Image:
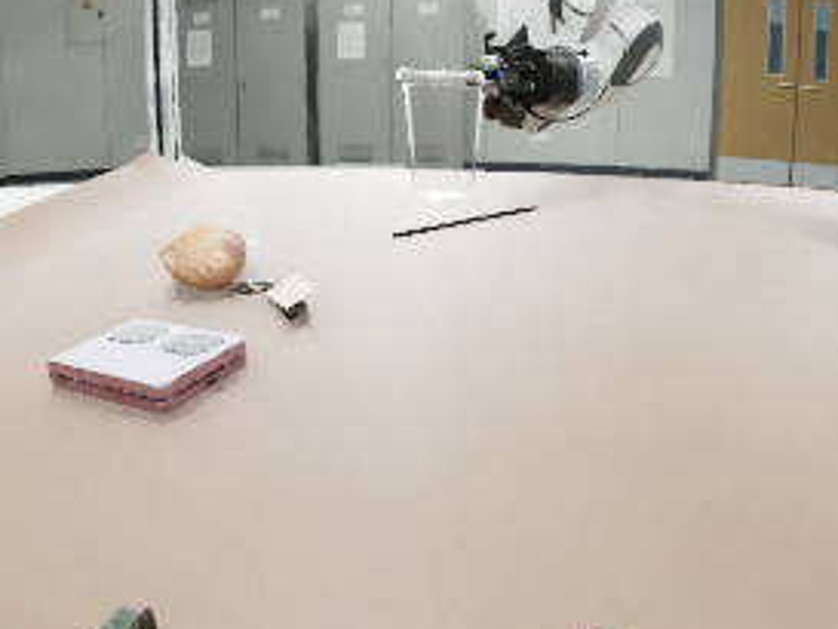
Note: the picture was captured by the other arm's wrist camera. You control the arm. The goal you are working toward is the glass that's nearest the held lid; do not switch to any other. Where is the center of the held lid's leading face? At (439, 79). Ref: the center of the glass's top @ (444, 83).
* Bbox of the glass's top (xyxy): [403, 83, 485, 84]
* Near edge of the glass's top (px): (444, 84)
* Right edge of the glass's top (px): (485, 84)
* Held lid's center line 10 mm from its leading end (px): (440, 71)
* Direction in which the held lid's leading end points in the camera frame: [-0.02, 0.94, 0.35]
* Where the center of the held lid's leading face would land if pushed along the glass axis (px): (439, 83)
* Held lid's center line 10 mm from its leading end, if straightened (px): (440, 71)
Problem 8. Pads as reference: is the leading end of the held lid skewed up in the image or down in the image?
Down
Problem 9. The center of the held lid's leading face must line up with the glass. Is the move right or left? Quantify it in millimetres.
Unclear from this view: probably between 3.0 mm left and 12.0 mm right. I'd look again from closer, or from another side.
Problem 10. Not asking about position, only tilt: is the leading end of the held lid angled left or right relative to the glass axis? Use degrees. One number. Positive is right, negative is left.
-1
